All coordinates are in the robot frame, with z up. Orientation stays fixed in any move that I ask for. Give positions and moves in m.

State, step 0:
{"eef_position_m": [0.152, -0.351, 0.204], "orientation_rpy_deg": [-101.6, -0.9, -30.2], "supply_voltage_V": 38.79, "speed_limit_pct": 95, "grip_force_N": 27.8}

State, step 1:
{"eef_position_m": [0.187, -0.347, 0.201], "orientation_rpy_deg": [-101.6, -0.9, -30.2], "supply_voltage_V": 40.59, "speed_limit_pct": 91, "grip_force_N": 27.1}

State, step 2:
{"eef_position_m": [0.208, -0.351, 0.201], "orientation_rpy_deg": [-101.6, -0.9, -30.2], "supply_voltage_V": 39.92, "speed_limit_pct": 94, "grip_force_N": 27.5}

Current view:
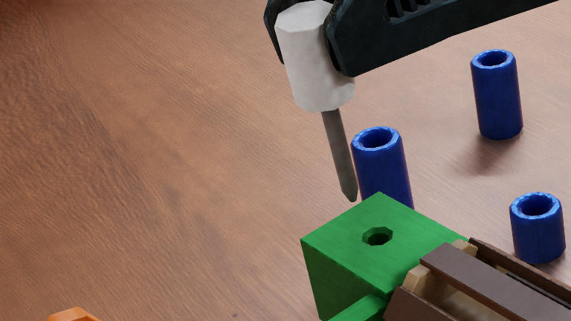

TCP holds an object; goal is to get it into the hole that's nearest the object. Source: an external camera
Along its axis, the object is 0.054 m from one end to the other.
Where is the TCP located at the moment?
[0.208, -0.351, 0.201]

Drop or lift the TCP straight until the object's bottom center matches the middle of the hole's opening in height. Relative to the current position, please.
[0.000, 0.000, -0.013]

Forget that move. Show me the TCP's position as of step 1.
[0.187, -0.347, 0.201]

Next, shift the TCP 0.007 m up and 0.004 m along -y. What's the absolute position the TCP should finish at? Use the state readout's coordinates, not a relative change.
[0.208, -0.355, 0.208]
